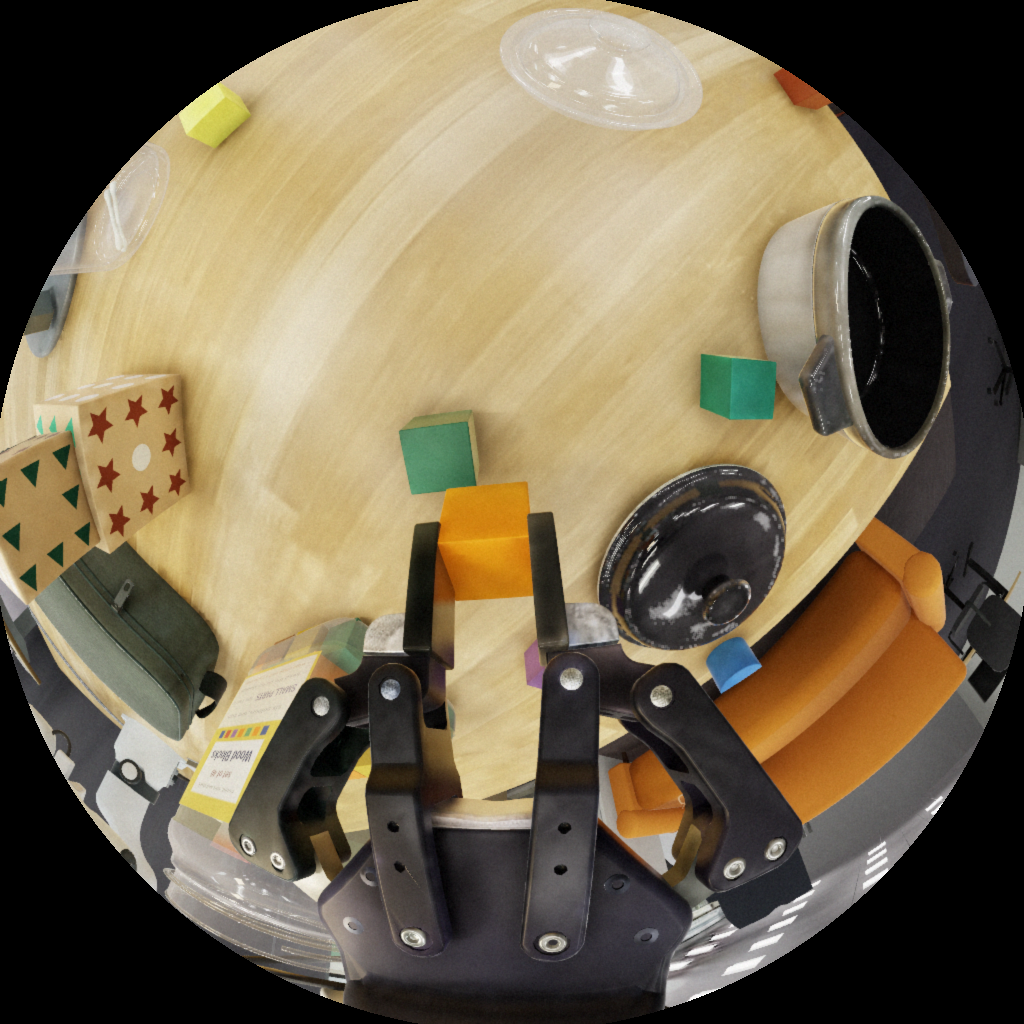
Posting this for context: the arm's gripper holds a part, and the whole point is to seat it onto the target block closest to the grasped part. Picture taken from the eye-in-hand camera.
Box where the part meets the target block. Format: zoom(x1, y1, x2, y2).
zoom(330, 300, 660, 630)
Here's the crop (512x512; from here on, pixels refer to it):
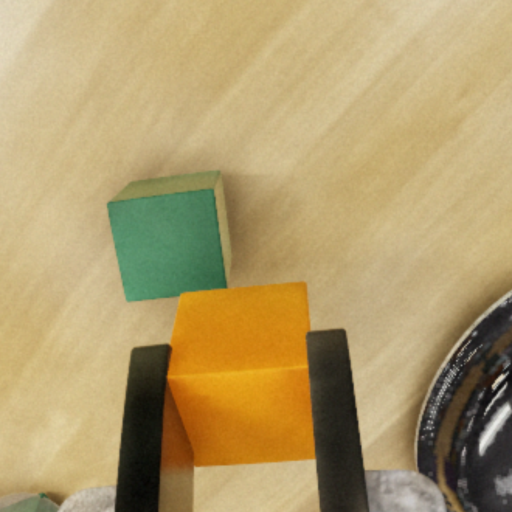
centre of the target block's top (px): (167, 248)
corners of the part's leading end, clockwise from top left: (179, 291), (306, 279), (314, 372), (203, 381)
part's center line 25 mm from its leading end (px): (247, 421)
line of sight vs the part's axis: 40°
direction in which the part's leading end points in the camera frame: [-0.01, -0.64, 0.77]
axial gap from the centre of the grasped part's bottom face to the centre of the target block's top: 15.0 mm
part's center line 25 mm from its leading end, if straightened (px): (249, 397)
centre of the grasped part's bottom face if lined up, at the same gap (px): (156, 270)
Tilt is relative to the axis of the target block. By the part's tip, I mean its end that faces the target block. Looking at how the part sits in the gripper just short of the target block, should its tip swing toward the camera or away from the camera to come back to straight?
Its tip should swing 13° away from the camera.
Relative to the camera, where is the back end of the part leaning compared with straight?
Away from the camera
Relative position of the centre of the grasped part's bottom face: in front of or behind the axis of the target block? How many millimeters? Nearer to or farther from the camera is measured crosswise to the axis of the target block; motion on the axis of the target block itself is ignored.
behind, 10.0 mm
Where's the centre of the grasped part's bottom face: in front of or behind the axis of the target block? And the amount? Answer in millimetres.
behind, 10.0 mm
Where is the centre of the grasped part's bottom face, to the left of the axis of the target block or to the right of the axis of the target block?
right
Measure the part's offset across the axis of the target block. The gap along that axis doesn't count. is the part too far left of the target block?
no
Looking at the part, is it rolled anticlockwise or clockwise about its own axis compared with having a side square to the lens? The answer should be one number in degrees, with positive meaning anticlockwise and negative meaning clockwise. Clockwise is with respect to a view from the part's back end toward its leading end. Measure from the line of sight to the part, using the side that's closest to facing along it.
10
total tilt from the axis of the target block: 13°
